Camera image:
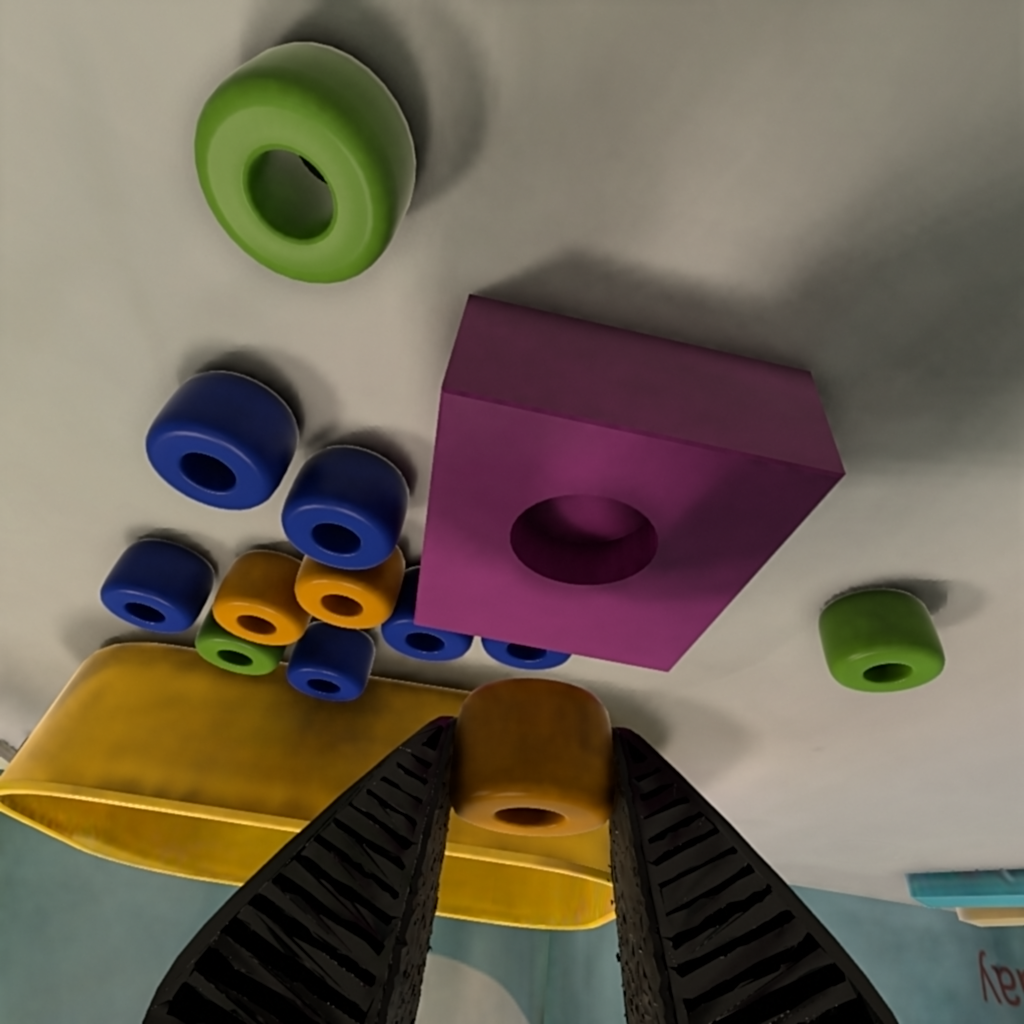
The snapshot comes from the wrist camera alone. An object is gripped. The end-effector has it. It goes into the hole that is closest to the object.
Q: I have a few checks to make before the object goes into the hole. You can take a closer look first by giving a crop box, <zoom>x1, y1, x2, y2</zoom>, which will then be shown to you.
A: <zoom>250, 330, 830, 910</zoom>
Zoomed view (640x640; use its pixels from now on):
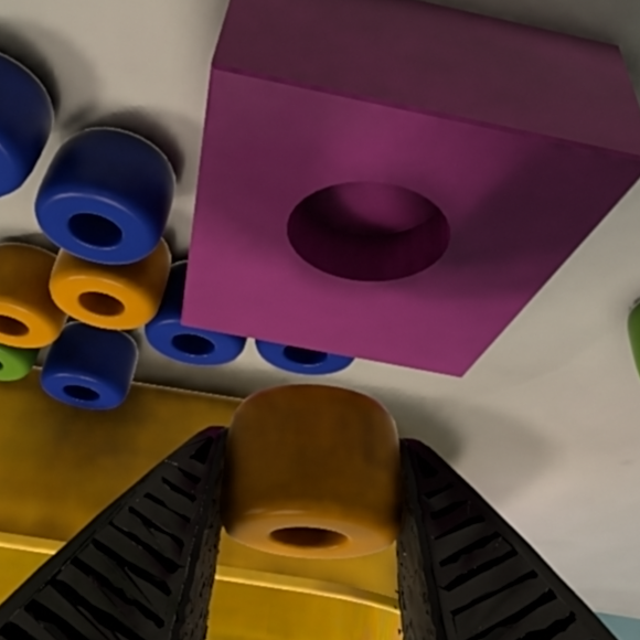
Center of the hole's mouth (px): (367, 236)
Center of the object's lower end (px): (313, 415)
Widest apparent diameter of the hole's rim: 163 px
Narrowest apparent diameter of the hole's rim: 100 px
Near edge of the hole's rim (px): (372, 181)
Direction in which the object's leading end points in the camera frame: [0.06, -0.75, 0.65]
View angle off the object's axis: 67 degrees
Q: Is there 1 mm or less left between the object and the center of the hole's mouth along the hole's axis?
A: No
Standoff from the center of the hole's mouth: 28.2 mm
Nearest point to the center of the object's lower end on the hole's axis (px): (360, 383)
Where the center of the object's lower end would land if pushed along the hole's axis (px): (326, 275)
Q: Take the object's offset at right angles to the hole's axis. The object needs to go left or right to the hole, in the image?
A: Right
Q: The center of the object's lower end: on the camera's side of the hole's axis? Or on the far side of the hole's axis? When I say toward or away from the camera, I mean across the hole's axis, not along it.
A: Far side
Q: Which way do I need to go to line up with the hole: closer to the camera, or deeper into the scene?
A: Closer to the camera.
